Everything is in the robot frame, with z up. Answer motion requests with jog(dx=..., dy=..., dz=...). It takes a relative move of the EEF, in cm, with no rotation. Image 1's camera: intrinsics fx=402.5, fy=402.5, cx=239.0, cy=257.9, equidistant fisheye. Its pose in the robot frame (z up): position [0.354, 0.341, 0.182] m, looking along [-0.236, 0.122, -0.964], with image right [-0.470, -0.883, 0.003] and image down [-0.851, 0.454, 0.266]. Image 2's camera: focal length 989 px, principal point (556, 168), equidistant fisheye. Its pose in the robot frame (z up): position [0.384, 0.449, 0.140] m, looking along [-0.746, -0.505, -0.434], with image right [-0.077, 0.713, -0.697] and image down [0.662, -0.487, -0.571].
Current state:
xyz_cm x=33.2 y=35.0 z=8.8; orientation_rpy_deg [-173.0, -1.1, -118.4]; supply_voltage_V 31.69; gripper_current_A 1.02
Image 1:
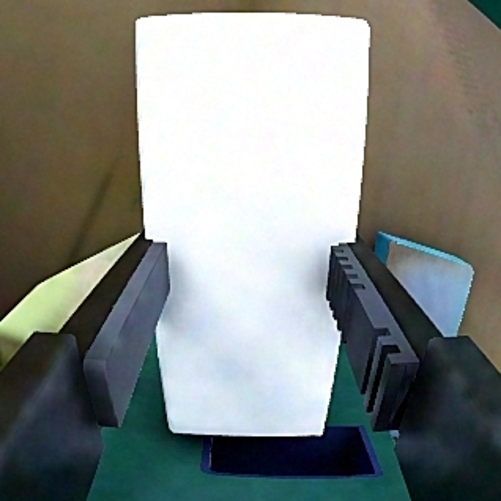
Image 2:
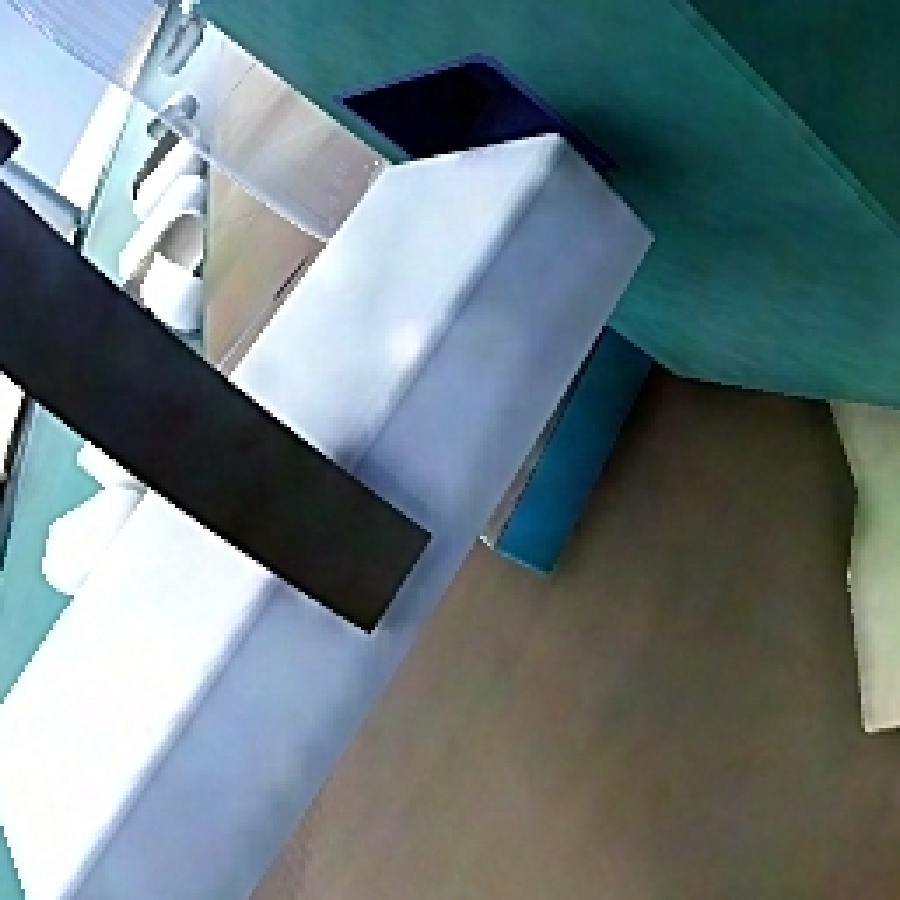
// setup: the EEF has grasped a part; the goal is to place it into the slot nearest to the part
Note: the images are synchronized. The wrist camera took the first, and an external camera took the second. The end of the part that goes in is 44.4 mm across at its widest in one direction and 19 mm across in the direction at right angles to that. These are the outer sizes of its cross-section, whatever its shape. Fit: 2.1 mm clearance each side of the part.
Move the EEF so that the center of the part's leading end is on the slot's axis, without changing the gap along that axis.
jog(dx=-0.8, dy=-1.2, dz=0.6)
